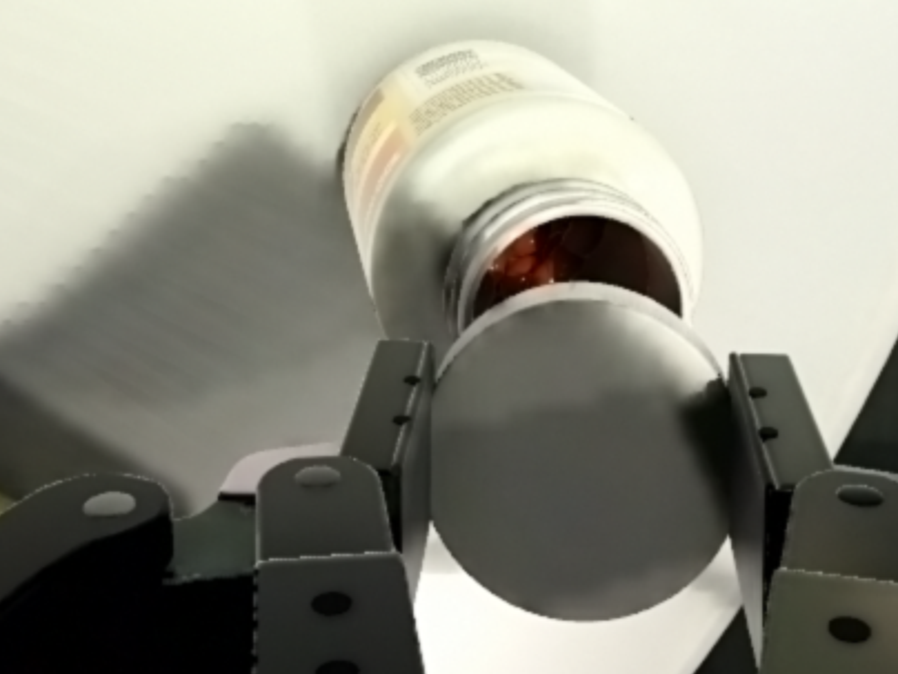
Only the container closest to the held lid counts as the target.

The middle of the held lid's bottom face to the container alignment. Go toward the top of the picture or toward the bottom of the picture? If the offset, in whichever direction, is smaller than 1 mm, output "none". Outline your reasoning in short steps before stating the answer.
Leading end at (579, 437), container at (578, 317)
Gap along the axis ≈ 28.9 mm
Pushed straight on, it lands at (533, 354)
Its miss has a component of 35.0 px toward the bottom of the picture
Scale that way ≈ 6.45 px/mm
Offset = 35.0 / 6.45 = 5.4 mm
Final answer: Up
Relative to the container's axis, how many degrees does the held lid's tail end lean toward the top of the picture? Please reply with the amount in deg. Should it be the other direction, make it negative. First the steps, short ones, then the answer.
Leading end at (579, 437)
10 mm back along its center line: (580, 458)
If it were straight, that would be at (599, 471)
The difference has a component of 12.4 px toward the top of the picture
At about 7.7 px/mm, that's 12.4 / 7.7 = 1.6 mm
Its tail end leans asin(1.6 / 10) = 9° that way, so its leading end points toward the bottom of the picture
Final answer: 9
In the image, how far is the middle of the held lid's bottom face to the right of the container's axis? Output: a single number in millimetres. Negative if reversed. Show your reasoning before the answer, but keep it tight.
Leading end at (579, 437), container at (578, 317)
Gap along the axis ≈ 28.9 mm
Pushed straight on, it lands at (533, 354)
Its miss has a component of 45.0 px to the left
Scale that way ≈ 6.66 px/mm
Offset = 45.0 / 6.66 = 6.8 mm
Final answer: -6.8
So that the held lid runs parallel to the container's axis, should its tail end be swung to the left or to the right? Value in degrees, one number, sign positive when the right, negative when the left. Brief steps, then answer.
Leading end at (579, 437)
10 mm back along its center line: (580, 458)
If it were straight, that would be at (599, 471)
The difference has a component of 18.3 px to the left
At about 8.07 px/mm, that's 18.3 / 8.07 = 2.3 mm
Its tail end leans asin(2.3 / 10) = 13° that way, so its leading end points to the right
Final answer: 13
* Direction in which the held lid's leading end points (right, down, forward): [0.08, -0.04, 1.00]
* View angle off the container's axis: 24°
